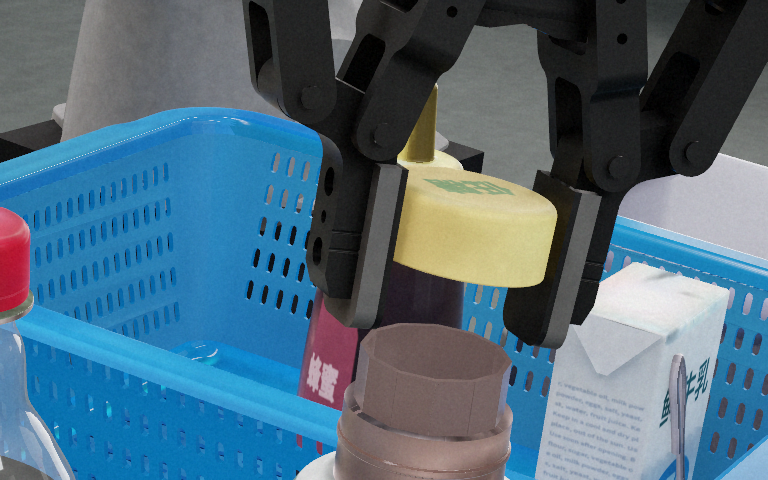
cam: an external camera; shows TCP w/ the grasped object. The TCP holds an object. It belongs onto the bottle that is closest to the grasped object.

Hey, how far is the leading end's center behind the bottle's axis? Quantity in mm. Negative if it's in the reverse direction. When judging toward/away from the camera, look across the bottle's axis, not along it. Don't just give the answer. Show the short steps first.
Leading end at (455, 259), bottle at (436, 351)
Gap along the axis ≈ 21.9 mm
Pushed straight on, it lands at (442, 348)
Its miss has a component of 4.1 px away from the viewer
Scale that way ≈ 1.63 px/mm
Offset = 4.1 / 1.63 = 2.5 mm
=> 2.5
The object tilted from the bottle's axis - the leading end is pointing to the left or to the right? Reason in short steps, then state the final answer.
Leading end at (455, 259)
10 mm back along its center line: (465, 217)
If it were straight, that would be at (462, 217)
The difference has a component of 3.4 px to the right
At about 4.45 px/mm, that's 3.4 / 4.45 = 0.8 mm
Its back end leans asin(0.8 / 10) = 5° that way, so its leading end points to the left
=> Left
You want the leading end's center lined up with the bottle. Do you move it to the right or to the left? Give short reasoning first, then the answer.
Leading end at (455, 259), bottle at (436, 351)
Gap along the axis ≈ 21.9 mm
Pushed straight on, it lands at (442, 348)
Its miss has a component of 5.9 px to the right
Scale that way ≈ 4.38 px/mm
Offset = 5.9 / 4.38 = 1.3 mm
=> Left
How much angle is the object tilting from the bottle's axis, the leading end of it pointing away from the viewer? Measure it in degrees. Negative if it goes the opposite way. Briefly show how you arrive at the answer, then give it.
If it were straight, the object would be seen about 70° from end-on
It's seen about 77° from end-on
Its back end leans 77 - 70 = 7° away from the viewer, so its leading end points toward the viewer
=> -7
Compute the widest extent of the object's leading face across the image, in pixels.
179
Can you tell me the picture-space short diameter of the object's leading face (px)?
40
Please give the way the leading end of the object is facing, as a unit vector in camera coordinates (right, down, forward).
[-0.21, 0.95, 0.22]
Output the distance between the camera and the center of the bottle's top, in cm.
58.3 cm
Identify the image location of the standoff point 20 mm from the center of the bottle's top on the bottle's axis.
(448, 270)
